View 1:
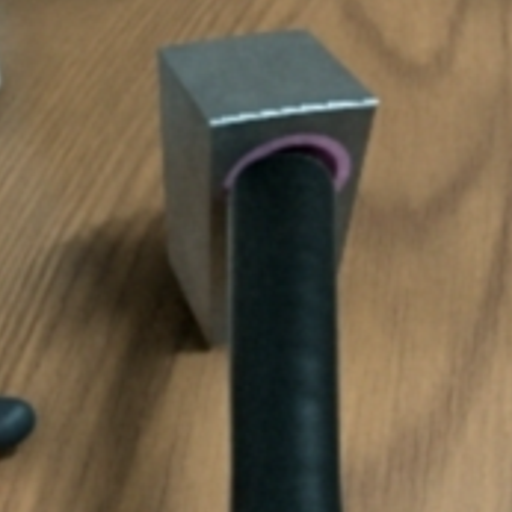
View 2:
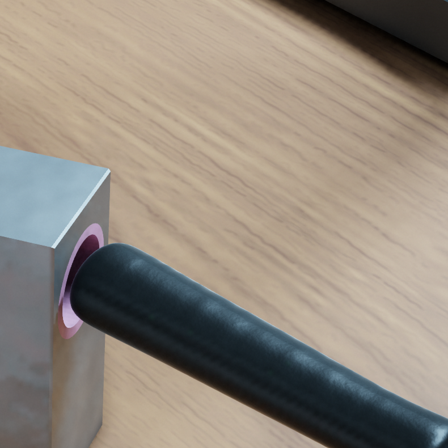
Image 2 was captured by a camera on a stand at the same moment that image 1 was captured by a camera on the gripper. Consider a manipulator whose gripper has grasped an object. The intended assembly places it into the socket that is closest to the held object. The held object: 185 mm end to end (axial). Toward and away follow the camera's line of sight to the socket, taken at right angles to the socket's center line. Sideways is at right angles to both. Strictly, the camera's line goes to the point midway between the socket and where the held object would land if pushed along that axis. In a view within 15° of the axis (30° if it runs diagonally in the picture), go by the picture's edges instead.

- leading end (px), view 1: (283, 177)
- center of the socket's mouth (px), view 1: (287, 180)
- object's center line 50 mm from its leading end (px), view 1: (282, 379)
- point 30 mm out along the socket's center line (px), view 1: (352, 277)
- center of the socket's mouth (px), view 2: (81, 280)
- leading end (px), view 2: (92, 275)
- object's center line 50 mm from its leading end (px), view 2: (291, 383)
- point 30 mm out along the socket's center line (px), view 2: (222, 313)
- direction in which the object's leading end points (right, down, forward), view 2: [-0.74, -0.37, 0.56]
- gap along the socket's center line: 3 mm
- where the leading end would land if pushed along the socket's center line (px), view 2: (77, 271)
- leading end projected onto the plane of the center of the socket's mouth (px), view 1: (276, 167)

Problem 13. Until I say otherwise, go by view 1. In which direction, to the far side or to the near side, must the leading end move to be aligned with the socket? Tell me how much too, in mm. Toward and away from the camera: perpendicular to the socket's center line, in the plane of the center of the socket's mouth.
far side, 5 mm

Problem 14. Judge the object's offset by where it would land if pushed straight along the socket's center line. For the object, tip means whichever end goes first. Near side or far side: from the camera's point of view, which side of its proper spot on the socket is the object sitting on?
Near side

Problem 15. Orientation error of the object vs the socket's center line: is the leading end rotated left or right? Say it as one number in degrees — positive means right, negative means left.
19

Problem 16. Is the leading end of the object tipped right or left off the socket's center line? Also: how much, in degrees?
right, 19 degrees

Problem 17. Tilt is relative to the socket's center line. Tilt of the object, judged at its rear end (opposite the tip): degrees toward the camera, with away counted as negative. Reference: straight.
10°

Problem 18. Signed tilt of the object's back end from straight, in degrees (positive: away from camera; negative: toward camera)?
-10°

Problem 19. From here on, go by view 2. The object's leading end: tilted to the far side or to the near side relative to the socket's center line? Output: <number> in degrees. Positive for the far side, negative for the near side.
18

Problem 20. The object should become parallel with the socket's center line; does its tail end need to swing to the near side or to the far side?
far side
